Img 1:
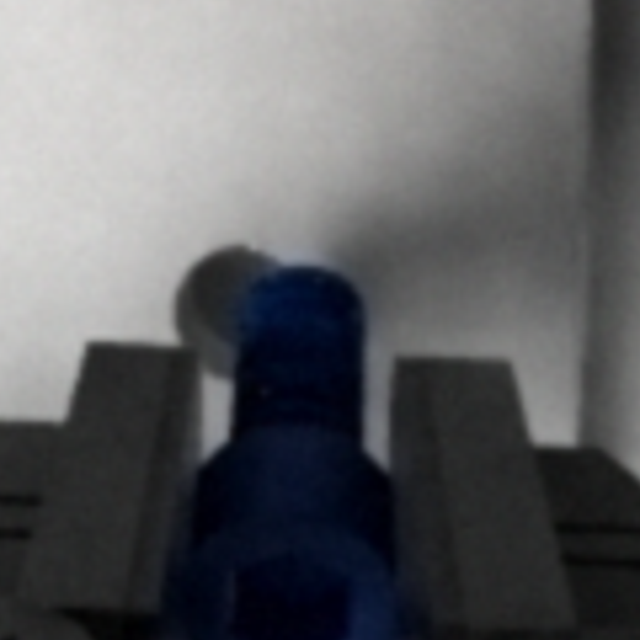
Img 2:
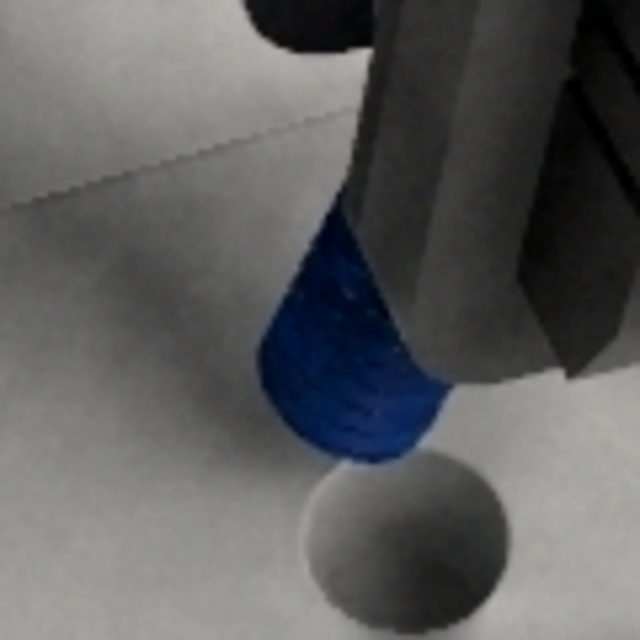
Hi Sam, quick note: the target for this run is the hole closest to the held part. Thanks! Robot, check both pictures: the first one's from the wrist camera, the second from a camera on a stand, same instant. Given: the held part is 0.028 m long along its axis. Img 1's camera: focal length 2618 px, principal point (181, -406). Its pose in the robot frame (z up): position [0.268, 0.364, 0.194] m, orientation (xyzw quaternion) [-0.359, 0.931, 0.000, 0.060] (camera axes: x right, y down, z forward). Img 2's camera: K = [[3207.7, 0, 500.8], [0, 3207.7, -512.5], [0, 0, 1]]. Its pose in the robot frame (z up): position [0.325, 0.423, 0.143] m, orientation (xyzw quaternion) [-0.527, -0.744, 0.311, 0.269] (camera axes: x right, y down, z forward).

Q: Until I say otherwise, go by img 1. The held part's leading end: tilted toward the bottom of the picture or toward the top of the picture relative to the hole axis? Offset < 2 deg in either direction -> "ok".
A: up
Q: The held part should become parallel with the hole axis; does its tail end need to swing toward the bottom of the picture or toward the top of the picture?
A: up
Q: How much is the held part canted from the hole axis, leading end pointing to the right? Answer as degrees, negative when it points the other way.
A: -2.0
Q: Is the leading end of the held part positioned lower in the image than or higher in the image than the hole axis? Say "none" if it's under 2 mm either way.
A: none
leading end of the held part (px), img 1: (302, 313)
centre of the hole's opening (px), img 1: (240, 314)
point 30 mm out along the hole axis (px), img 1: (193, 436)
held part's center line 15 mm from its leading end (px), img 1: (295, 458)
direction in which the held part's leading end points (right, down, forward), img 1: [0.07, -0.32, 0.94]
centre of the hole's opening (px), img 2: (405, 535)
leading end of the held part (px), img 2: (341, 392)
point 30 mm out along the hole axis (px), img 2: (446, 114)
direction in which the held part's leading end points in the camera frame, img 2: [-0.38, 0.80, 0.46]
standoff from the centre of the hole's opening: 5 mm
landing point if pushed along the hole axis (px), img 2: (336, 461)
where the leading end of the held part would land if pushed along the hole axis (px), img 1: (307, 295)
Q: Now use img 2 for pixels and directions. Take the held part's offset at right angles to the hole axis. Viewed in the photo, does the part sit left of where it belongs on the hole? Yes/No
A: Yes
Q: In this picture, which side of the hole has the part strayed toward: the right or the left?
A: It has strayed toward the left.
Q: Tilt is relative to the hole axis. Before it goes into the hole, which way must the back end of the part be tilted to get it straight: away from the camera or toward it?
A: The back end must be tilted 12.0° toward the camera.
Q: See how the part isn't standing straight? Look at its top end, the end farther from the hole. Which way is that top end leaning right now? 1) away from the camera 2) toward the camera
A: 1
